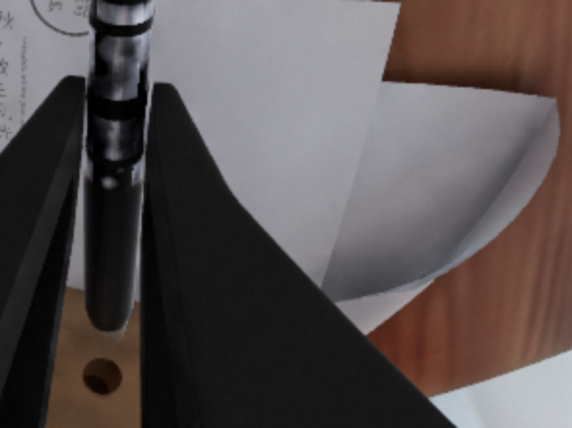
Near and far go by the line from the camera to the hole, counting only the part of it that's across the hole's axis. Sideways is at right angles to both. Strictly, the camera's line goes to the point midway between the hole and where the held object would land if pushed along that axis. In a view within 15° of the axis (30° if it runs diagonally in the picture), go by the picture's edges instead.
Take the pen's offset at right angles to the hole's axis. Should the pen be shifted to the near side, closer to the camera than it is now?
No

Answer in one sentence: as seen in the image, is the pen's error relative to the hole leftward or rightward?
Its error is leftward.

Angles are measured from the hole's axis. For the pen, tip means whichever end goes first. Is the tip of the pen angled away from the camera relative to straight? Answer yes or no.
no

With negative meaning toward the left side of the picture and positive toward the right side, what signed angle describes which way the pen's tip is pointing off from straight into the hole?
+16°
